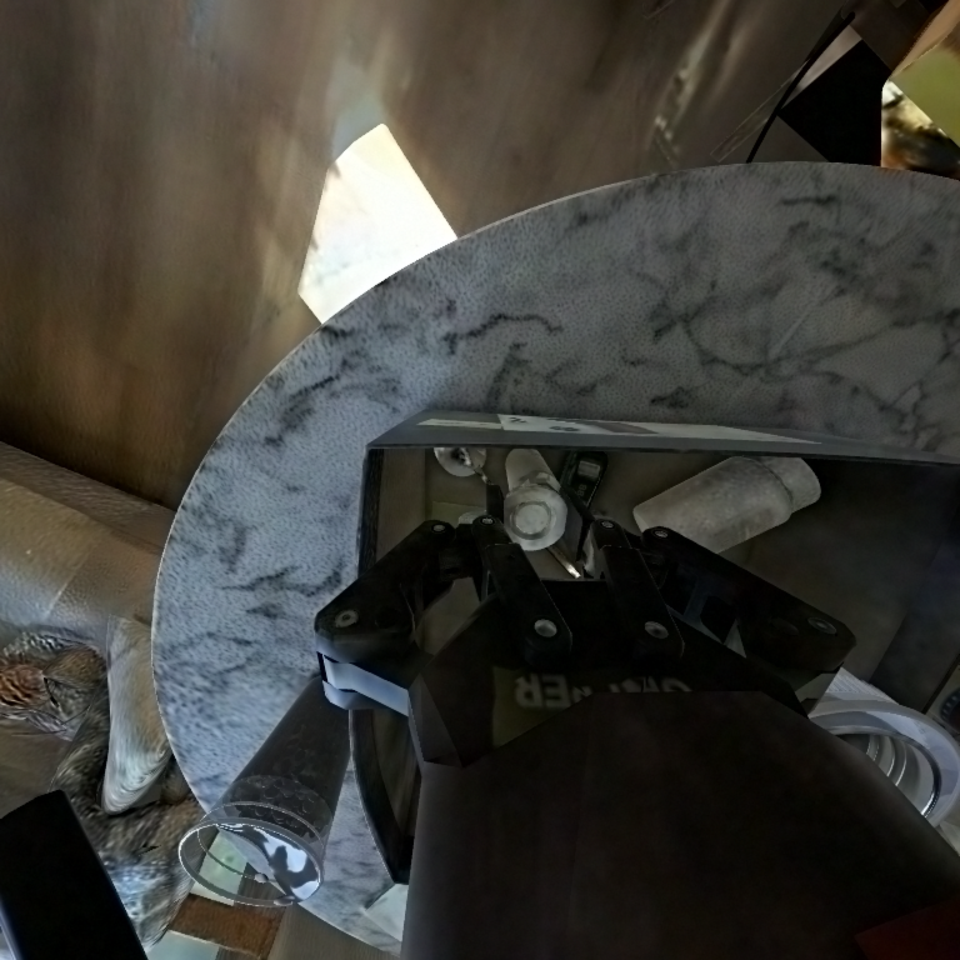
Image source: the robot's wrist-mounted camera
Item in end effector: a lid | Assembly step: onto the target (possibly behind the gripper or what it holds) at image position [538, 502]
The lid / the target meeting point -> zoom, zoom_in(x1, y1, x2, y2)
zoom_in(470, 440, 600, 570)
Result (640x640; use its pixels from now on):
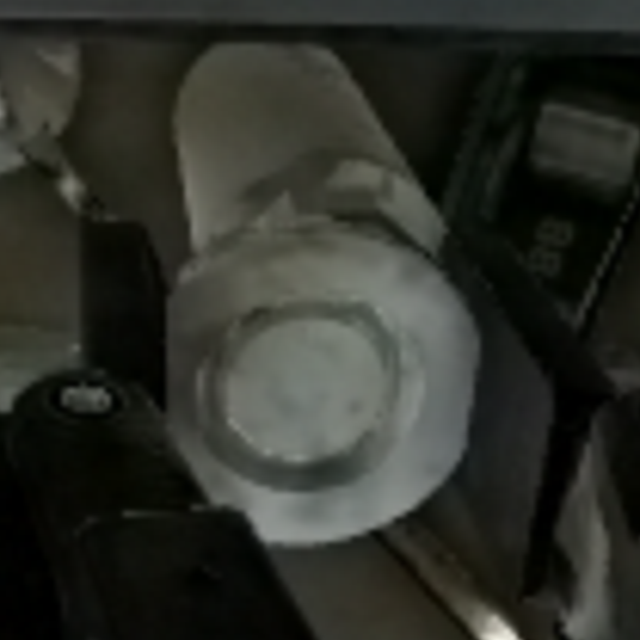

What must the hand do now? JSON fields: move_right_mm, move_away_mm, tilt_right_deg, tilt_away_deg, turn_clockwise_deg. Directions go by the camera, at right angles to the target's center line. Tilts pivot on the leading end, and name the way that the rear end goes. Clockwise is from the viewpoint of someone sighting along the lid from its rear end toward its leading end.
{"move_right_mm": 5.9, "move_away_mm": -0.6, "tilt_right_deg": -1, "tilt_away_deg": -5, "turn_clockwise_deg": 0}
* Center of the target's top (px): x=339, y=309
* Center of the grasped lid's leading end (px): x=288, y=337
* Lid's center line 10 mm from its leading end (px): x=304, y=384
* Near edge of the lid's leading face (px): x=249, y=220
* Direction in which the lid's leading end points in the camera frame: [-0.01, -0.38, 0.93]
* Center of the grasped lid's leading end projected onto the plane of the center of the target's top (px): x=287, y=331
